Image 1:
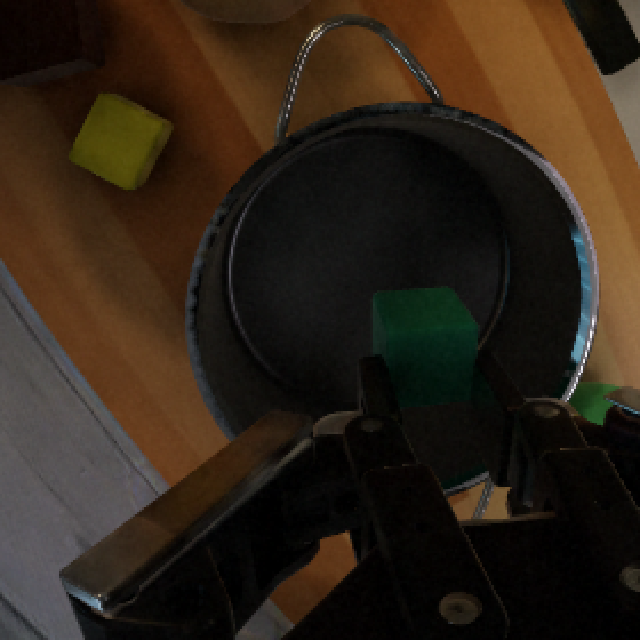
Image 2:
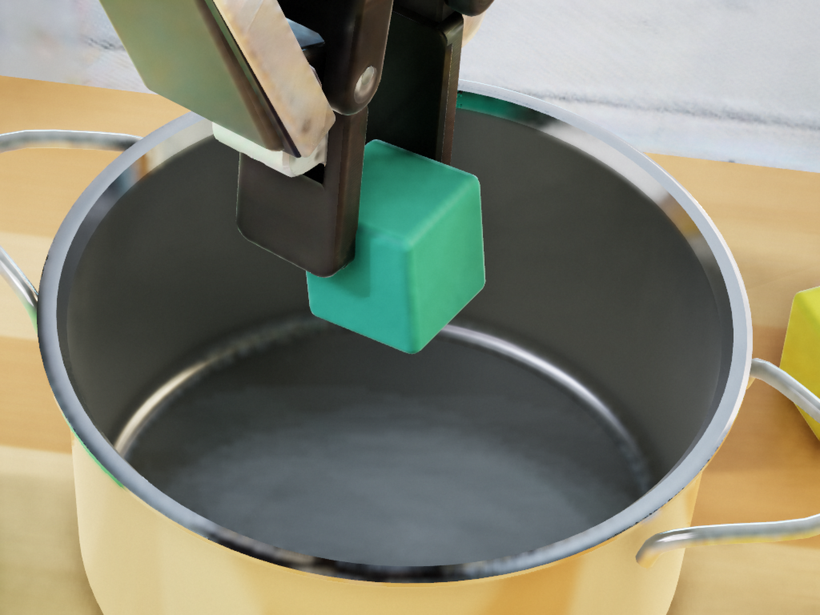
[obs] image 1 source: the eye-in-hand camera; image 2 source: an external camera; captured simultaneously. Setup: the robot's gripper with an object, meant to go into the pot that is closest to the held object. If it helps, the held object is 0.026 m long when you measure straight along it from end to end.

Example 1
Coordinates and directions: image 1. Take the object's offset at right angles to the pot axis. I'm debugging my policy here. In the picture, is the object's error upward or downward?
Upward

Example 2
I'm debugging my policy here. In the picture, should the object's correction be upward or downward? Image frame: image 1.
Downward

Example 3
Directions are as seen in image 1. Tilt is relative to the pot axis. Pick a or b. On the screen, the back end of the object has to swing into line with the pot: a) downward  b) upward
b

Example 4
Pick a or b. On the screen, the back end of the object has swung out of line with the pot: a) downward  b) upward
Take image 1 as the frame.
a

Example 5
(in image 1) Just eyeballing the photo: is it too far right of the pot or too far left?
It's too far right.

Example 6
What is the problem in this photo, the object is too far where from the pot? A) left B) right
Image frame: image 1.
B
